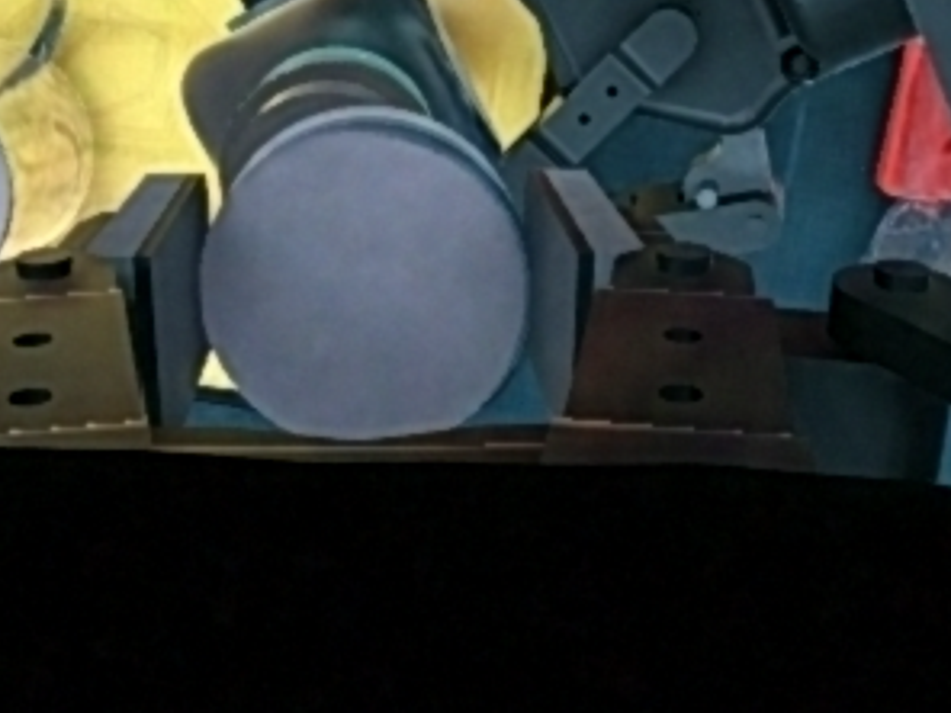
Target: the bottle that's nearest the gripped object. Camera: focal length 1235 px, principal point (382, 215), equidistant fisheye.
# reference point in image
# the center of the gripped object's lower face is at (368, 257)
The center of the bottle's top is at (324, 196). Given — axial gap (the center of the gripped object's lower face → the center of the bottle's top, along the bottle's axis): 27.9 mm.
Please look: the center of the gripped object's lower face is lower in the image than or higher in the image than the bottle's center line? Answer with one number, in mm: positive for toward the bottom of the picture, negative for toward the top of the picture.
3
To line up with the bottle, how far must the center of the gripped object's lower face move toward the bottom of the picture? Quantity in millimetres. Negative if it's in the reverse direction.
-3
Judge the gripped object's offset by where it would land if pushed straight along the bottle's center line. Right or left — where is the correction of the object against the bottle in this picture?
Left
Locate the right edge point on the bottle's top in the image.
(430, 196)
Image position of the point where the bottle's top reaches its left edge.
(220, 196)
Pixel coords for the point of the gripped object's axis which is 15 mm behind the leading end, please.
(367, 284)
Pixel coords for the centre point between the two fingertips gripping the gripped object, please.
(367, 266)
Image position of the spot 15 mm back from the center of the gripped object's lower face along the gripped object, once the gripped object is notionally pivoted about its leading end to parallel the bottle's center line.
(365, 287)
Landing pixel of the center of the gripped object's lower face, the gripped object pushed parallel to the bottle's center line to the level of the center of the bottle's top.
(372, 212)
